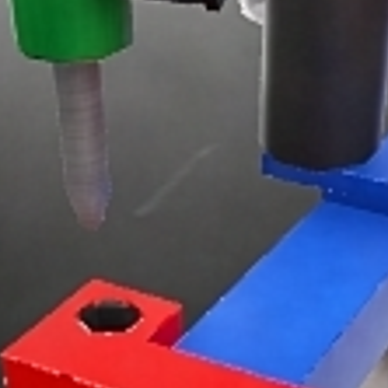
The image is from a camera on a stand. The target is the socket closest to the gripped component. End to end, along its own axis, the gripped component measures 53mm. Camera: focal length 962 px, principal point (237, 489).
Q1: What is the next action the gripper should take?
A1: Move the gripped component 2 mm right and 3 mm closer to the camera. Then push it straight in.
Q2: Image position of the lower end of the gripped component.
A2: (91, 225)
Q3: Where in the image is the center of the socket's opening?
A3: (109, 315)
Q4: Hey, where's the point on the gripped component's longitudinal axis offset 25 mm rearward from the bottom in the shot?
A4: (73, 38)
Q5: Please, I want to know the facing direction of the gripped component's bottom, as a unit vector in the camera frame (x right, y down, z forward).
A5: [-0.01, 0.75, 0.66]
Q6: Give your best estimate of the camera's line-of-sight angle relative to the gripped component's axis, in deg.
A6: 64°
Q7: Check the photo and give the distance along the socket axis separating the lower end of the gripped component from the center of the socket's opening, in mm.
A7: 13 mm
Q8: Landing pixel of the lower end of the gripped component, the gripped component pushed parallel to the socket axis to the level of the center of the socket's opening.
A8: (97, 305)
